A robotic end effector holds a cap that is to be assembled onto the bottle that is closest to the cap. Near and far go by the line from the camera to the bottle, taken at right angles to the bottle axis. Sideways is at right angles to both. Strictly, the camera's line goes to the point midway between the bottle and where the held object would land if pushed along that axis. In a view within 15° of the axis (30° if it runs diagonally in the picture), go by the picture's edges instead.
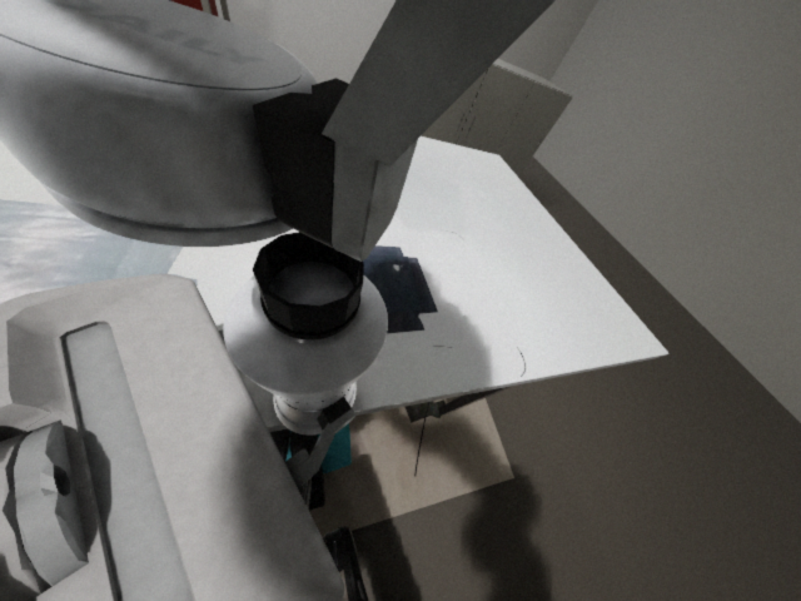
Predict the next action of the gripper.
Shift the cap 18 mm to the right and 2 mm away from the viewer. Then guide it straight on.
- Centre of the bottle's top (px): (312, 266)
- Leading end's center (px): (215, 174)
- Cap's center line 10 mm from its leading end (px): (193, 112)
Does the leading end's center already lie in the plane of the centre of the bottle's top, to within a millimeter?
No
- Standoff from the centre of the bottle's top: 31 mm
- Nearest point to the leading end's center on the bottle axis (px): (310, 174)
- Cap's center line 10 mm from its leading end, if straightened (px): (193, 112)
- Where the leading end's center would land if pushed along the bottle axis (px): (251, 277)
